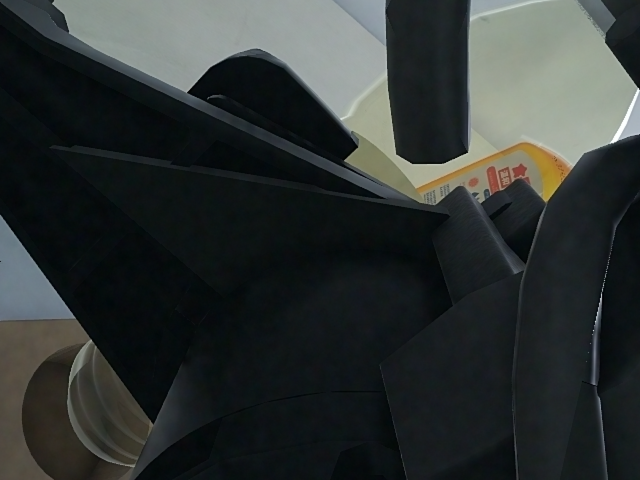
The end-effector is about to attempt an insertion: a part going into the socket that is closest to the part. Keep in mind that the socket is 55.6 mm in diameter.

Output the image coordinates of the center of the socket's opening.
(91, 412)
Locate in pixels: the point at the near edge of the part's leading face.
(69, 425)
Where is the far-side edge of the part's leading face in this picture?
(167, 391)
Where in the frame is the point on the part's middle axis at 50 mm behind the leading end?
(199, 348)
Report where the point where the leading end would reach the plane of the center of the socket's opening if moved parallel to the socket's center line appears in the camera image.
(101, 414)
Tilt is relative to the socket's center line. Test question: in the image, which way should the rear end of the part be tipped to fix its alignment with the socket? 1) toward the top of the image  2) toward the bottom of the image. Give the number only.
2
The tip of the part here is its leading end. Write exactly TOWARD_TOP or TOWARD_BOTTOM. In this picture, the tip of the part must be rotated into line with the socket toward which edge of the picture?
TOWARD_TOP
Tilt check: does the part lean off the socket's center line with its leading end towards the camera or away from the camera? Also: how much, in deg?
away, 1 degree
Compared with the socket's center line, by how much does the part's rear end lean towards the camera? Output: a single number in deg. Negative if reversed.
1
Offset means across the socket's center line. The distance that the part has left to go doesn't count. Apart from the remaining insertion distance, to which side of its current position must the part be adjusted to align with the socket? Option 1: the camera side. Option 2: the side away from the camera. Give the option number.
1
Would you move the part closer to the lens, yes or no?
Yes
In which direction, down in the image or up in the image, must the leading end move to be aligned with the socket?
up
